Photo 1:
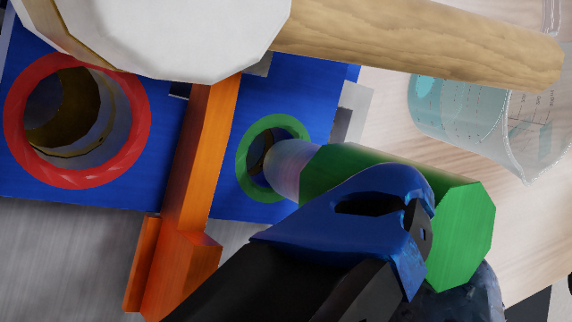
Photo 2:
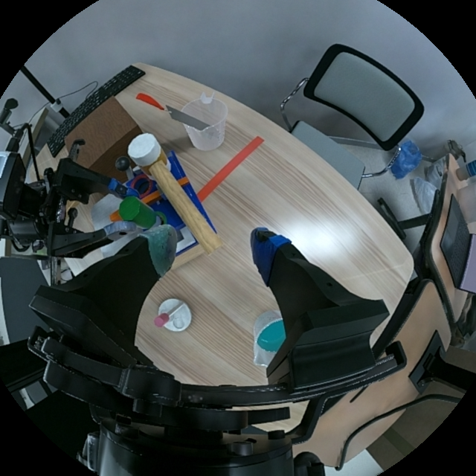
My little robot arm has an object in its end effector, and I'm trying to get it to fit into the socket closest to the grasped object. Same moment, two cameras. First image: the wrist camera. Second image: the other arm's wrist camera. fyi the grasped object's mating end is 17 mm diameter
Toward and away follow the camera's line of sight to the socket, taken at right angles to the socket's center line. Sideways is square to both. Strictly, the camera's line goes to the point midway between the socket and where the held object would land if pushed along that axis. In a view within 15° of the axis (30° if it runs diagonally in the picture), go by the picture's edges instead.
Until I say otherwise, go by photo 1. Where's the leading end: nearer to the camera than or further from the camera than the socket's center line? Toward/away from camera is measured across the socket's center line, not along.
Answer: further
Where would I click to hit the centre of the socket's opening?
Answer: [275, 159]
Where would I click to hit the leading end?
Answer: [283, 163]
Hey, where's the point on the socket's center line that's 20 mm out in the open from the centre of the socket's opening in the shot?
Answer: [316, 175]
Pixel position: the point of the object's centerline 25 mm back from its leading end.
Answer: [337, 186]
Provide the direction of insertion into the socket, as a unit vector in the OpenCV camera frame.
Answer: [-0.56, -0.22, 0.80]
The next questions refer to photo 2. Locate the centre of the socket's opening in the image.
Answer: [156, 222]
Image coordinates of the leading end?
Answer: [155, 223]
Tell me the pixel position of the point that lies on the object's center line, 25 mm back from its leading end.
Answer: [146, 218]
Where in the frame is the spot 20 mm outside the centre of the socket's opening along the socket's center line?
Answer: [149, 218]
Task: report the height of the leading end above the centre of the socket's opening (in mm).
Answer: 2.5 mm
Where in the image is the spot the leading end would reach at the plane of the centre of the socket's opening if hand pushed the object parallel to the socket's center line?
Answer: [156, 223]
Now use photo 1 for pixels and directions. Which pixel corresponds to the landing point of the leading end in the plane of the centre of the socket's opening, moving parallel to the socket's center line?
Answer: [278, 161]
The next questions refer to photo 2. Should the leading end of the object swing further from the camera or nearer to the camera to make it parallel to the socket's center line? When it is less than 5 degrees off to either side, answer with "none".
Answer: none
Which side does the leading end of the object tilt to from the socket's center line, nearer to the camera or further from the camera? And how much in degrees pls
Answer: nearer, 1 degree
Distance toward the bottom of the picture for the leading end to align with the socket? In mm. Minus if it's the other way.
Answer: -1.3
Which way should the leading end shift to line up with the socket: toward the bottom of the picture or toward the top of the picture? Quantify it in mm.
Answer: up, 1.3 mm
